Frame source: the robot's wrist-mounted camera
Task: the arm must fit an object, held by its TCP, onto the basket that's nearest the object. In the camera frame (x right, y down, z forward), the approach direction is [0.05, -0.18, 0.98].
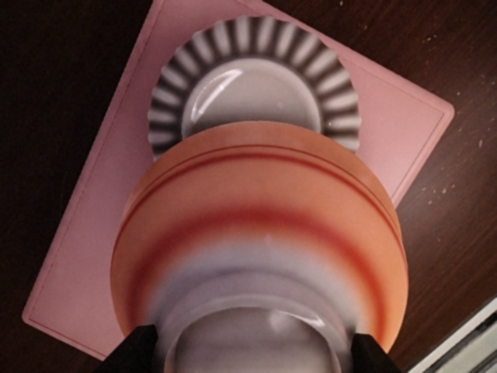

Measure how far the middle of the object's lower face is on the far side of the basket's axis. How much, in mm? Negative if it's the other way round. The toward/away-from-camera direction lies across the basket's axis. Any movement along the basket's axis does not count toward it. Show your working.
Leading end at (257, 260), basket at (217, 225)
Gap along the axis ≈ 80.3 mm
Pushed straight on, it lands at (261, 211)
Its miss has a component of 26.1 px nearer to the camera
Scale that way ≈ 1.48 px/mm
Offset = 26.1 / 1.48 = 17.6 mm
Answer: -17.6

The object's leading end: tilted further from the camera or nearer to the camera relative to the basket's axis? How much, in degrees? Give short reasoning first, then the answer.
Leading end at (257, 260)
50 mm back along its center line: (253, 354)
If it were straight, that would be at (252, 332)
The difference has a component of 21.3 px further from the camera
At about 3.26 px/mm, that's 21.3 / 3.26 = 6.5 mm
Its rear end leans asin(6.5 / 50) = 7° that way, so its leading end points nearer to the camera
Answer: nearer, 7°
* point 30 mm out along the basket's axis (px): (210, 241)
